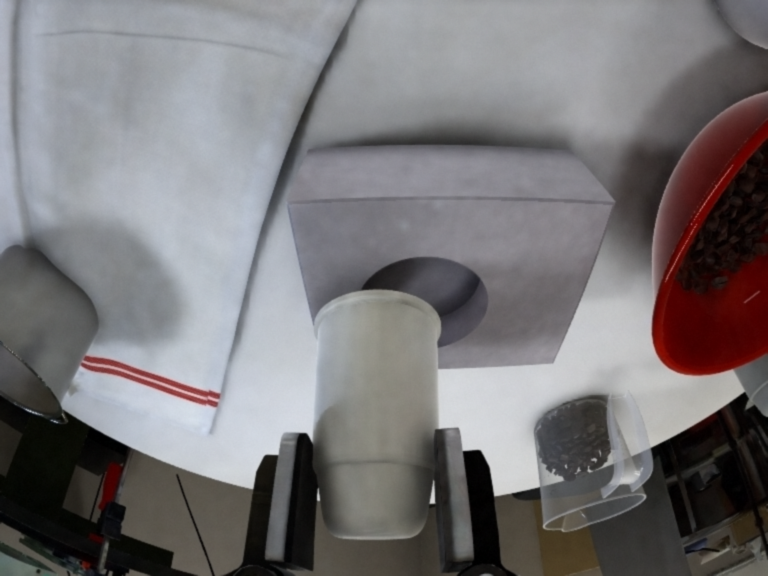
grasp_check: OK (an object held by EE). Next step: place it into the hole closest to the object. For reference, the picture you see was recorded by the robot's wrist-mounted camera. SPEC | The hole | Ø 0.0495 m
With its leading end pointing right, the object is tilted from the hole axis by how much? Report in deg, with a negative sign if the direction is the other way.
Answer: -1
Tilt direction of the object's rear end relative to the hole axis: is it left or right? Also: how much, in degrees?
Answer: 1° right
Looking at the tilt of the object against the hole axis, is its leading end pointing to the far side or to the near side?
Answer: near side
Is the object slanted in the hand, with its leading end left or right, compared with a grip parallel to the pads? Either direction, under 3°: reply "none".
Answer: none
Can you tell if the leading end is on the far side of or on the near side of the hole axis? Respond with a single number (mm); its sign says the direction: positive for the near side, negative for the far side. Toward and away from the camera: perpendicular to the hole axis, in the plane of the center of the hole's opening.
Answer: 0
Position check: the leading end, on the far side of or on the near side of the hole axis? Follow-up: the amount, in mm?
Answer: 0 mm
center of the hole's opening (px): [422, 308]
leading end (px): [377, 328]
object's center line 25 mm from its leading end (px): [377, 392]
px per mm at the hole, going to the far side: 1.9
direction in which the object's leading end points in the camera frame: [-0.01, -0.78, 0.63]
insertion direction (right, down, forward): [0.01, -0.68, 0.73]
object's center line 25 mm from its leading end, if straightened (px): [375, 386]
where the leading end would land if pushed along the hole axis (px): [378, 310]
